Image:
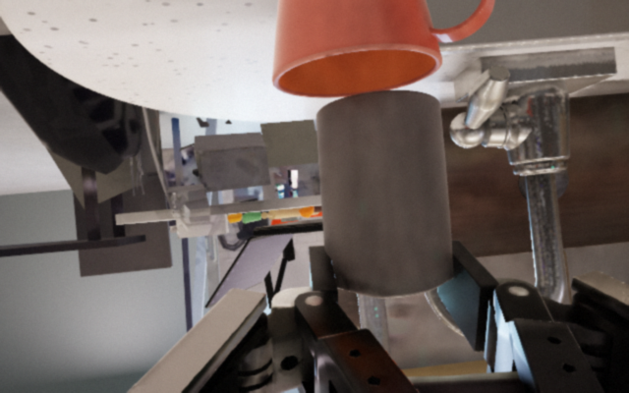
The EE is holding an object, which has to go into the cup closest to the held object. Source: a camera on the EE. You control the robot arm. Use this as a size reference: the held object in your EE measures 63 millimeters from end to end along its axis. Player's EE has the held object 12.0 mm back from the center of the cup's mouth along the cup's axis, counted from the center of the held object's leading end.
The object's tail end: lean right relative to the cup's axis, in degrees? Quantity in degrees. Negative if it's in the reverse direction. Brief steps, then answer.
Leading end at [376, 110]
50 mm back along its center line: [388, 253]
If it were straight, that would be at [390, 252]
The difference has a component of 3.1 px left
At about 2.94 px/mm, that's 3.1 / 2.94 = 1.1 mm
Its tail end leans asin(1.1 / 50) = 1° that way, so its leading end points right
Answer: -1
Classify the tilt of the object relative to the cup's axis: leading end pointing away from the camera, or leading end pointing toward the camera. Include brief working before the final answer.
If it were straight, the object would be seen about 79° from end-on
It's seen about 73° from end-on
Its tail end leans 79 - 73 = 6° toward the camera, so its leading end points away from the camera
Answer: away
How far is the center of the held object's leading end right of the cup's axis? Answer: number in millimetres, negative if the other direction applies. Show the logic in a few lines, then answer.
Leading end at [376, 110], cup at [356, 77]
Gap along the axis ≈ 12.0 mm
Pushed straight in, it lands at [373, 77]
Its miss has a component of 17.3 px right
Scale that way ≈ 2.88 px/mm
Offset = 17.3 / 2.88 = 6.0 mm
Answer: 6.0
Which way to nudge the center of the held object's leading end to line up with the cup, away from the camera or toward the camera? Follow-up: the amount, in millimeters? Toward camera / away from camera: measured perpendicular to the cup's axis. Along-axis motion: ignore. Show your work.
Leading end at [376, 110], cup at [356, 77]
Gap along the axis ≈ 12.0 mm
Pushed straight in, it lands at [373, 77]
Its miss has a component of 2.4 px away from the camera
Scale that way ≈ 0.76 px/mm
Offset = 2.4 / 0.76 = 3.2 mm
Answer: toward, 3.2 mm
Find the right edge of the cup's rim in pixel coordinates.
[435, 66]
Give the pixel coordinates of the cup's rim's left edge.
[280, 87]
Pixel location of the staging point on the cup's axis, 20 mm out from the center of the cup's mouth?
[361, 134]
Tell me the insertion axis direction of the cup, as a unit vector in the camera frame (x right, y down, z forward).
[-0.09, -1.00, 0.03]
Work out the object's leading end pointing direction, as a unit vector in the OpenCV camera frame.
[-0.06, -0.99, 0.13]
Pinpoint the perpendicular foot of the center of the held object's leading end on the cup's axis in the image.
[359, 111]
